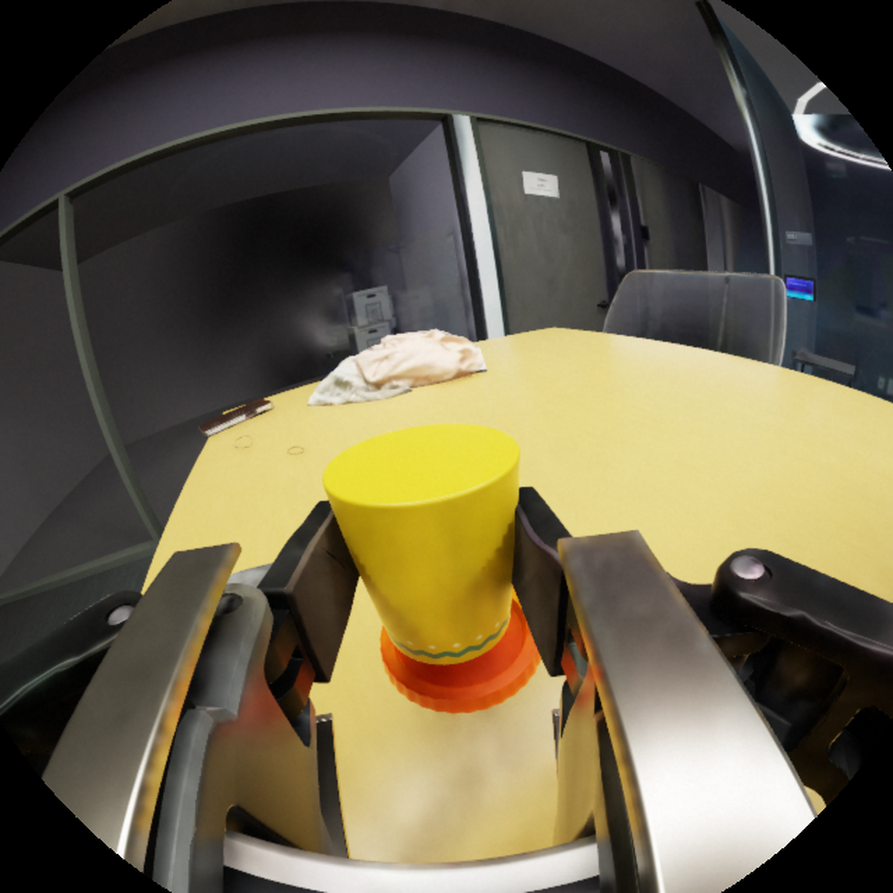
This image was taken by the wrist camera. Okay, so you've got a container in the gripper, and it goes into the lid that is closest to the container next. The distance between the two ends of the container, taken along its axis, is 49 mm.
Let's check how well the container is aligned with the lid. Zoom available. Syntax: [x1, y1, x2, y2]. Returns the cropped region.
[220, 390, 650, 820]
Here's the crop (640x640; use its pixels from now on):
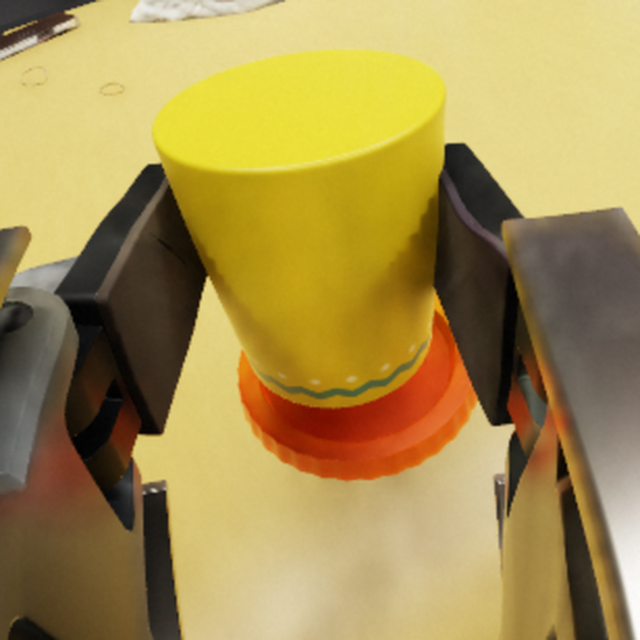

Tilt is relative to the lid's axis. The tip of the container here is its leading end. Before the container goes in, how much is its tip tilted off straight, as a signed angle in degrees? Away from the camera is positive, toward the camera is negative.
-3.9°

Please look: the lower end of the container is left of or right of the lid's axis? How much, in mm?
left, 2 mm

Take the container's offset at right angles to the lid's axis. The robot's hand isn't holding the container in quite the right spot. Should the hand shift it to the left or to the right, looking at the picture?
It should shift it to the right.

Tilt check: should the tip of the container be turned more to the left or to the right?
right

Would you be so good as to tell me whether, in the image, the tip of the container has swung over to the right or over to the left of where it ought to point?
It has swung 2.0° over to the left.
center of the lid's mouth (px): [354, 355]
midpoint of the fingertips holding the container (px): [312, 209]
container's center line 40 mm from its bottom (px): [305, 150]
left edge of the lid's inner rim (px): [257, 374]
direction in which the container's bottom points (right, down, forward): [0.12, 0.93, 0.35]
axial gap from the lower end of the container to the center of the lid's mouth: 8 mm
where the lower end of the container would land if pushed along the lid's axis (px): [344, 359]
